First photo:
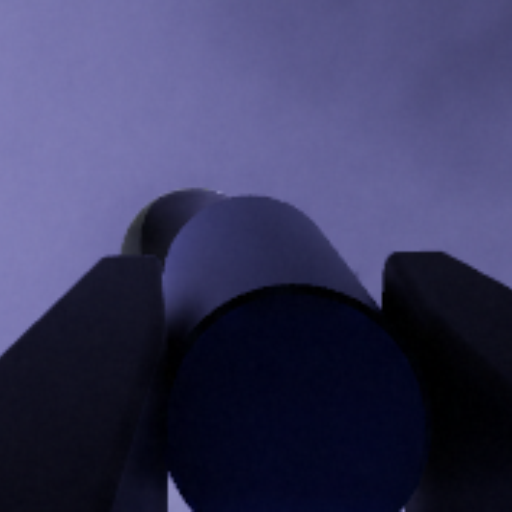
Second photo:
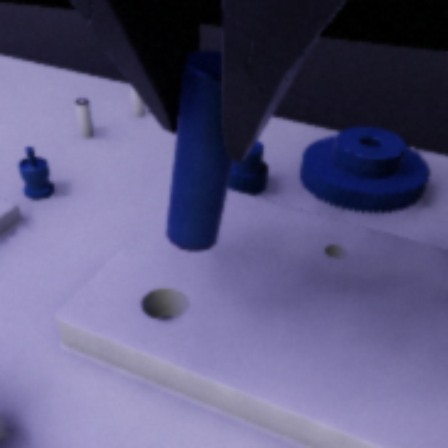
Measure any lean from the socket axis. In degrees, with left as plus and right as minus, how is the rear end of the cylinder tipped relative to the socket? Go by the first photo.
-8°

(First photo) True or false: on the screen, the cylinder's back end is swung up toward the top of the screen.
True

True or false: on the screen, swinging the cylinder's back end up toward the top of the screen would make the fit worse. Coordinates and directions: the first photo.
True

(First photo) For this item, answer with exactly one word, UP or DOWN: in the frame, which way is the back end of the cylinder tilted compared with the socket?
UP

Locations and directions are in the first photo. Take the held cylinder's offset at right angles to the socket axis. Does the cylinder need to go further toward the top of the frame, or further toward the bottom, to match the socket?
Further toward the bottom

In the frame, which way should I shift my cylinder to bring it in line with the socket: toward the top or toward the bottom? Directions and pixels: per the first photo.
bottom

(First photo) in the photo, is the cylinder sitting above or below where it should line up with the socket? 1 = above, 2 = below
1

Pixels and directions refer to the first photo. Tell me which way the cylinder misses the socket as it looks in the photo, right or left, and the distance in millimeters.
Right, 8.5 millimeters
